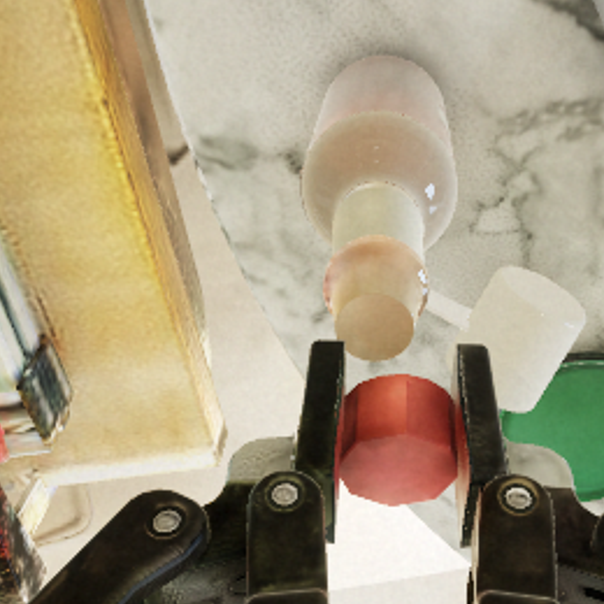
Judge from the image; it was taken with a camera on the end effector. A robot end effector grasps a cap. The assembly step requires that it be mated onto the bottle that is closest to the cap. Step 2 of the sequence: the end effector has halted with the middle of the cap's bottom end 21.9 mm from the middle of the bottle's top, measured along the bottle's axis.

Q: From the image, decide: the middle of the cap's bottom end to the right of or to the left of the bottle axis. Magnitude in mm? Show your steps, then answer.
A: Leading end at (398,413), bottle at (374,328)
Gap along the axis ≈ 21.9 mm
Pushed straight on, it lands at (397,357)
Its miss has a component of 23.4 px to the right
Scale that way ≈ 4.39 px/mm
Offset = 23.4 / 4.39 = 5.3 mm
=> right, 5.3 mm
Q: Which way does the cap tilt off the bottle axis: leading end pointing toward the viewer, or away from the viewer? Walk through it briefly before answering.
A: If it were straight, the cap would be seen about 36° from end-on
It's seen about 51° from end-on
Its back end leans 51 - 36 = 15° away from the viewer, so its leading end points toward the viewer
=> toward
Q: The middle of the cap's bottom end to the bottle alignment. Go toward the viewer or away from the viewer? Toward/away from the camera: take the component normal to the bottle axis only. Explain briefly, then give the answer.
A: Leading end at (398,413), bottle at (374,328)
Gap along the axis ≈ 21.9 mm
Pushed straight on, it lands at (397,357)
Its miss has a component of 28.5 px away from the viewer
Scale that way ≈ 3.76 px/mm
Offset = 28.5 / 3.76 = 7.6 mm
=> toward
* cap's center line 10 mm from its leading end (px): (397,452)
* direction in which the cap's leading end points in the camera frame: [0.00, -0.68, 0.73]
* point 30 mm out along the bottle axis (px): (371,405)
